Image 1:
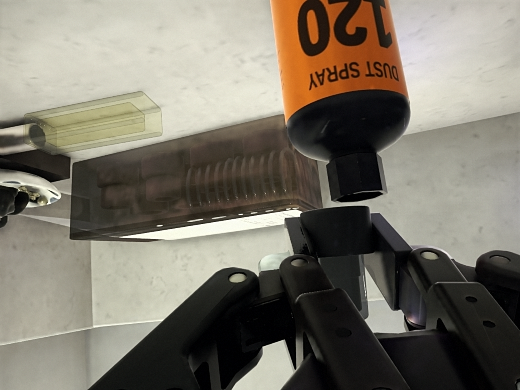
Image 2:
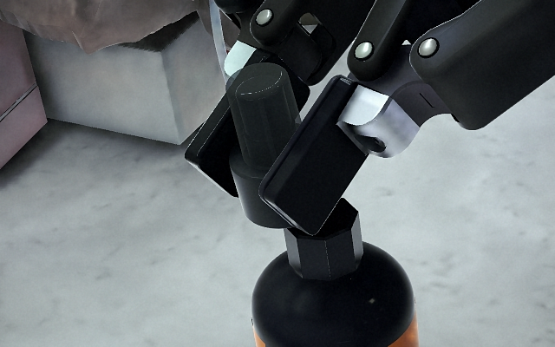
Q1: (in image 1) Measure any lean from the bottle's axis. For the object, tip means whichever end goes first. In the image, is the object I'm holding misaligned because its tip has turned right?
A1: Yes
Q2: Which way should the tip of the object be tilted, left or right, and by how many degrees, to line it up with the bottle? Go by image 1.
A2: Left, 2.5 degrees
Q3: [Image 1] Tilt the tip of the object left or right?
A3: Left
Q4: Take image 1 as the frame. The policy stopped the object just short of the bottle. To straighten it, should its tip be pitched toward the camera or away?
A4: Its tip should be pitched away from the camera.
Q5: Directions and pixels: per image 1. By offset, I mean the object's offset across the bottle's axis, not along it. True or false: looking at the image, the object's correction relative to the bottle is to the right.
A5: True
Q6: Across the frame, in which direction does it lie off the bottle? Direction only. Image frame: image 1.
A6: left
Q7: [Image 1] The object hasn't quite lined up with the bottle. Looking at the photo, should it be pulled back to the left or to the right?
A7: It should be pulled back to the right.
